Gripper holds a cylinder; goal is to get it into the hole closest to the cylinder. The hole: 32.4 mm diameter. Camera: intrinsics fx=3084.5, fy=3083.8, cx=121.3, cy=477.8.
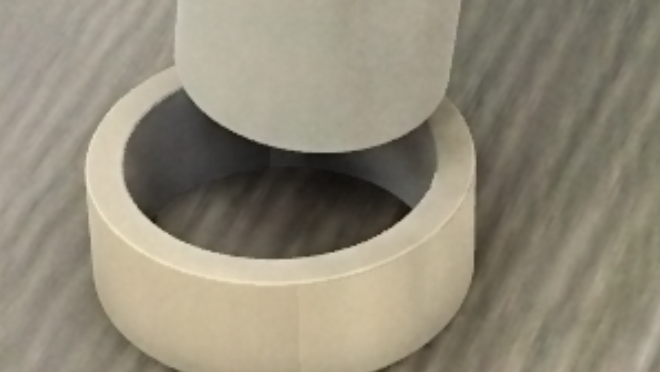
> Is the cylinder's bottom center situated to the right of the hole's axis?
Yes

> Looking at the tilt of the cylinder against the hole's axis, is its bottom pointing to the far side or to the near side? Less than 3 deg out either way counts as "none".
Far side

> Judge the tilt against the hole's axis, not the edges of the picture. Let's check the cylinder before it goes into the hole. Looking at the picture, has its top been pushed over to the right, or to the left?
Right

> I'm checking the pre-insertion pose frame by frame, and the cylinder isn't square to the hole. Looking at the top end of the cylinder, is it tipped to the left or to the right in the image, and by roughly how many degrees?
To the right, about 6°

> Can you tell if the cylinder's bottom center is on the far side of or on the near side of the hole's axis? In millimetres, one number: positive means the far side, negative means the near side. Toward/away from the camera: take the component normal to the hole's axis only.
9

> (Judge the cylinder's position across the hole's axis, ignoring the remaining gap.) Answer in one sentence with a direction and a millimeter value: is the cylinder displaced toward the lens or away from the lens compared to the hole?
It is displaced 9 mm away from the lens.

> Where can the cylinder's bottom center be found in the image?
[311, 62]

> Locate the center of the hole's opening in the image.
[279, 156]

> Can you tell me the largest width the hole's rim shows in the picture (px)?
313

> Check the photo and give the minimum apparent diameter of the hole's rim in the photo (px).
193

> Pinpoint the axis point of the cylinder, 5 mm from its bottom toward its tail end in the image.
[315, 25]

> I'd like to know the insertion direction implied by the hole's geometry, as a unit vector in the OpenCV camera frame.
[0.06, 0.72, 0.69]

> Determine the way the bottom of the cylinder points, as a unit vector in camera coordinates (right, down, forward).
[-0.04, 0.67, 0.74]

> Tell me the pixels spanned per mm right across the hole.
9.6

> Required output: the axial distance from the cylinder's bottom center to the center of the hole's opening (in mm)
5

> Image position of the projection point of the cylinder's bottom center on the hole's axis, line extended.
[277, 115]

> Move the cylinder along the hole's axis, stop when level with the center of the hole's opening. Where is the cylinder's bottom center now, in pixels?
[312, 103]
